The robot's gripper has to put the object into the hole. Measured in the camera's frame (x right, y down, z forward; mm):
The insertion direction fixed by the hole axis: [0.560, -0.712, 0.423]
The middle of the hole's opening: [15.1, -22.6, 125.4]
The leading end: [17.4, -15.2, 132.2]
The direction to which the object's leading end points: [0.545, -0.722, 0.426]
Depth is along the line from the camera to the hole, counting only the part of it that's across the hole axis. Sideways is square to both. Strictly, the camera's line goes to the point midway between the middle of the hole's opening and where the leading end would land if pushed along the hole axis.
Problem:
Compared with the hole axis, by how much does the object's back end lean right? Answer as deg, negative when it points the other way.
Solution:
1
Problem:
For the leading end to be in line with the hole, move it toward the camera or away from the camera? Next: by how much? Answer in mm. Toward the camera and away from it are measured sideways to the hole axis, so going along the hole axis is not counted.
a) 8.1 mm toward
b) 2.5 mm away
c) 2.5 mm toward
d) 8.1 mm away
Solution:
a
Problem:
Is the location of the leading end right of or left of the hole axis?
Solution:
Right
